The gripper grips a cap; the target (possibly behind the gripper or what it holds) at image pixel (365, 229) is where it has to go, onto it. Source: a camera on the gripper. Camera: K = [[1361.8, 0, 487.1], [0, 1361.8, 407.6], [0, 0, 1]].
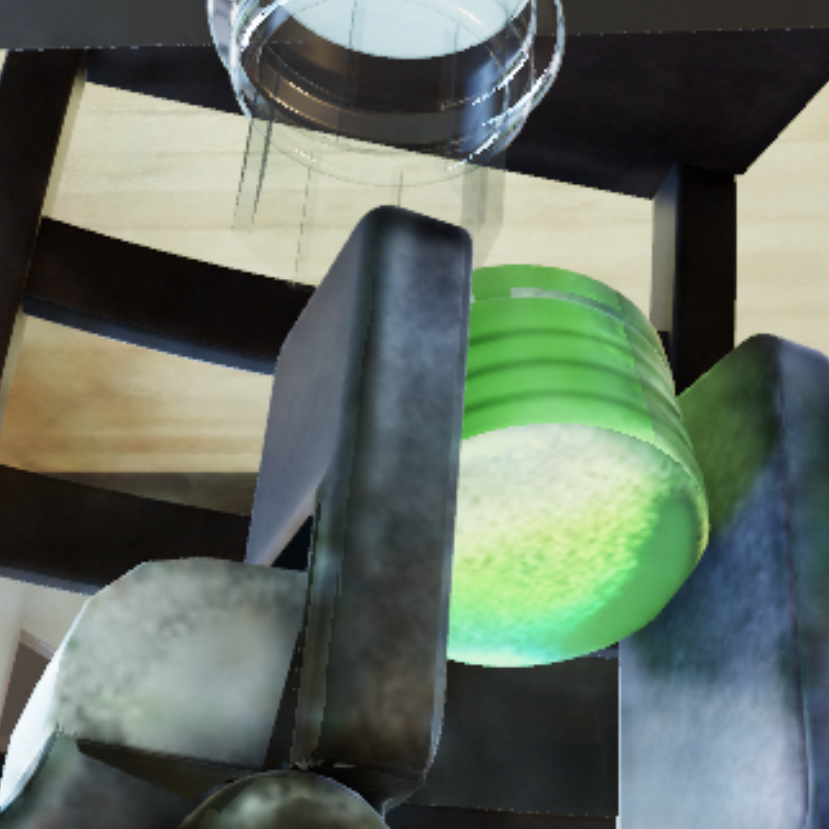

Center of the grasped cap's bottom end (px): [503, 393]
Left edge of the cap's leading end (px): [338, 395]
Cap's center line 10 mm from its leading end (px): [519, 484]
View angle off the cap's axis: 42 deg
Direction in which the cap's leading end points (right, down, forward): [-0.11, -0.67, 0.74]
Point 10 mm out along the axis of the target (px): [353, 340]
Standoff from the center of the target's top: 0.0078 m
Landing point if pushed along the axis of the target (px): [507, 311]
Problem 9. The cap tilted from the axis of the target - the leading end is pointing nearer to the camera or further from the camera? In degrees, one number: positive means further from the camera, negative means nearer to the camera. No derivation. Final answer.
18
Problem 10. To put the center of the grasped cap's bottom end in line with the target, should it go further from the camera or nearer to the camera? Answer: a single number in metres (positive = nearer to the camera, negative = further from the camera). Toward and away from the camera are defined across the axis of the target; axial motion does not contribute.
0.0094
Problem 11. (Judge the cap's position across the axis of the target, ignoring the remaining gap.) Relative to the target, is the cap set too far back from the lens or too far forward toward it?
Too far back from the lens, 9.4 mm.
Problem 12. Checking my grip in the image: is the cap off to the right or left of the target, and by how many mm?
Right, 11.5 mm
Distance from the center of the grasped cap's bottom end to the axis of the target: 0.0148 m
